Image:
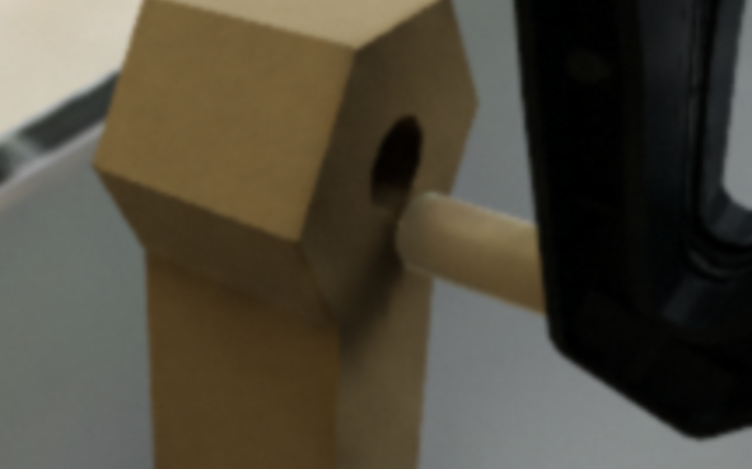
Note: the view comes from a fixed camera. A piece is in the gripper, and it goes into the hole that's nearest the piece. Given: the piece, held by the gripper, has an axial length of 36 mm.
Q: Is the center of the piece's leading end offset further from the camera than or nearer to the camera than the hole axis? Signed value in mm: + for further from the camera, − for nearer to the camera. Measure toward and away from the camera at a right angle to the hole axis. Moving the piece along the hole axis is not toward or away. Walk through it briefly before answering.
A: Leading end at [411, 227], hole at [396, 165]
Gap along the axis ≈ 0.5 mm
Pushed straight in, it lands at [406, 225]
Its miss has a component of 27.1 px further from the camera
Scale that way ≈ 4.48 px/mm
Offset = 27.1 / 4.48 = 6.0 mm
Answer: 6.0

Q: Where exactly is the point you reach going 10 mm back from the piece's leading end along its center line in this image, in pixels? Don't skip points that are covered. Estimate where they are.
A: [514, 261]

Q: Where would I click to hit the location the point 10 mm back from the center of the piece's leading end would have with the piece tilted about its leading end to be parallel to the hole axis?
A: [514, 262]
